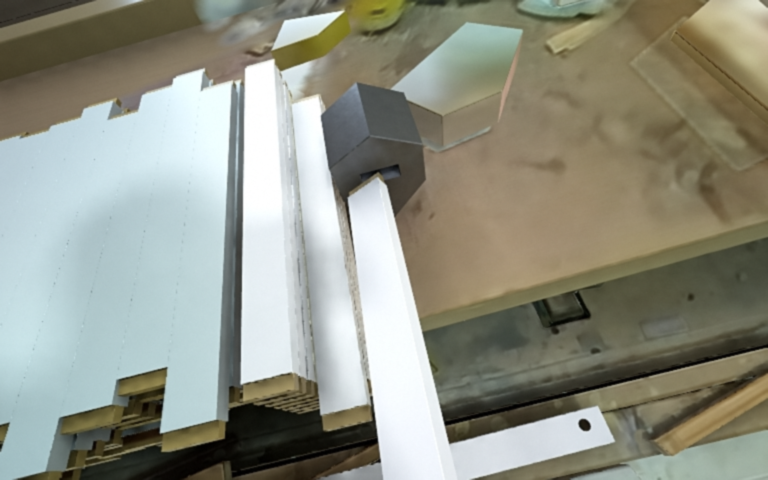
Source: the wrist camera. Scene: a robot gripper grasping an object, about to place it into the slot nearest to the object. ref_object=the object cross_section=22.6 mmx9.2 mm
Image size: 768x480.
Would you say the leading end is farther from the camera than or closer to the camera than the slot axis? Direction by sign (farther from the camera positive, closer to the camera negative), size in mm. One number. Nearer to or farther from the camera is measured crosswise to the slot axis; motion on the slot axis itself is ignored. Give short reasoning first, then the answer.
Leading end at (365, 184), slot at (380, 175)
Gap along the axis ≈ 3.4 mm
Pushed straight in, it lands at (364, 180)
Its miss has a component of 1.4 px farther from the camera
Scale that way ≈ 1.12 px/mm
Offset = 1.4 / 1.12 = 1.2 mm
So: 1.2
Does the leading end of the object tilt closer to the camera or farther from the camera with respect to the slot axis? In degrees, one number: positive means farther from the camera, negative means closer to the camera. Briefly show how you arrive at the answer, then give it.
Leading end at (365, 184)
50 mm back along its center line: (377, 247)
If it were straight, that would be at (381, 255)
The difference has a component of 7.7 px closer to the camera
At about 0.96 px/mm, that's 7.7 / 0.96 = 8.0 mm
Its back end leans asin(8.0 / 50) = 9° that way, so its leading end points farther from the camera
So: 9
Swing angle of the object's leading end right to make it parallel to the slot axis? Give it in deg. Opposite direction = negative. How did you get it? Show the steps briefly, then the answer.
Leading end at (365, 184)
50 mm back along its center line: (377, 247)
If it were straight, that would be at (381, 255)
The difference has a component of 2.0 px left
At about 1.93 px/mm, that's 2.0 / 1.93 = 1.0 mm
Its back end leans asin(1.0 / 50) = 1° that way, so its leading end points right
So: -1
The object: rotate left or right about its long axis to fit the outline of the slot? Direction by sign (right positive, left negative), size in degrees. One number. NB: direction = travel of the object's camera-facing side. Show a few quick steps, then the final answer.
Across its leading end, its midline runs from (351, 194) to (380, 174)
Matched to the slot, that would run from (347, 189) to (383, 180)
So it's rolled about 26° left
So: 26
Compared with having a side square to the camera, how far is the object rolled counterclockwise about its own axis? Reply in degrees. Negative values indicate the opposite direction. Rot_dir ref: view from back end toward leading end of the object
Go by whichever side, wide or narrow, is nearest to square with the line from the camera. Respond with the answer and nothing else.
31
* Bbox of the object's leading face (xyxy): [348, 171, 382, 196]
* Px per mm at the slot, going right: 1.7
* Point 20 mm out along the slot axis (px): (386, 200)
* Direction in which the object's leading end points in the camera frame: [-0.15, -0.74, 0.65]
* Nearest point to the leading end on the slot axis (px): (381, 179)
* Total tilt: 9°
